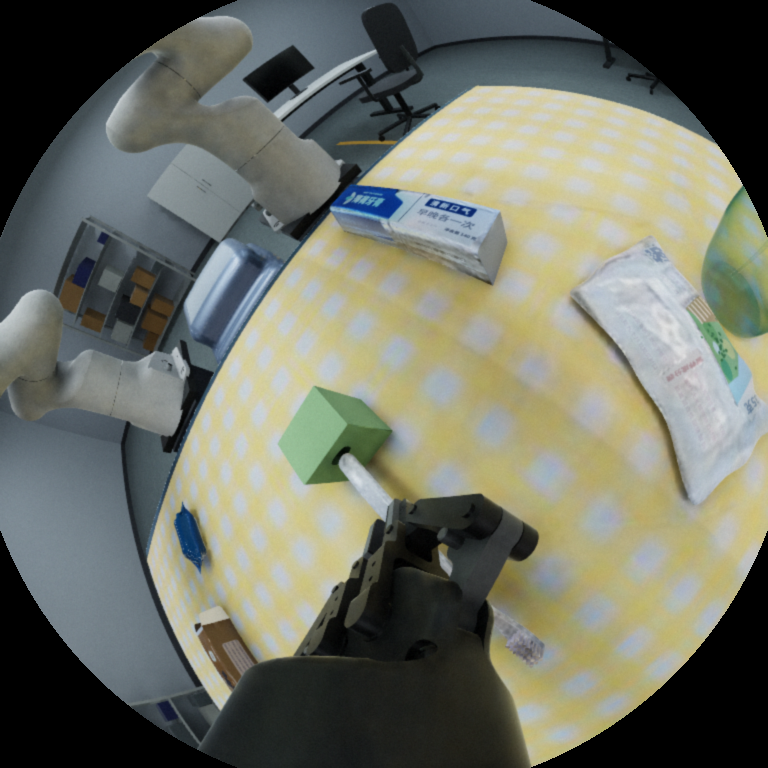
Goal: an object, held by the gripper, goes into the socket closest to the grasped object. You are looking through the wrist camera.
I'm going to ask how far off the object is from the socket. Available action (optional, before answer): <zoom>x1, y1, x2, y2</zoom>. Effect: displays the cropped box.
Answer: <zoom>310, 390, 410, 490</zoom>
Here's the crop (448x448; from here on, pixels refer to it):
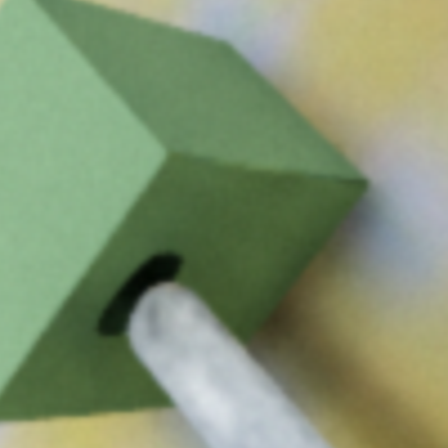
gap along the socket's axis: 1.0 mm
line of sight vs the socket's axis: 62 degrees
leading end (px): (145, 297)
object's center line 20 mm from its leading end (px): (212, 382)
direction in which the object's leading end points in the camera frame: [-0.60, -0.54, 0.59]
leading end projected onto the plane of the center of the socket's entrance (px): (141, 293)
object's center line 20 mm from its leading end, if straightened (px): (216, 382)
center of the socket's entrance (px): (139, 295)
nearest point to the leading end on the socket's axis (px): (142, 299)
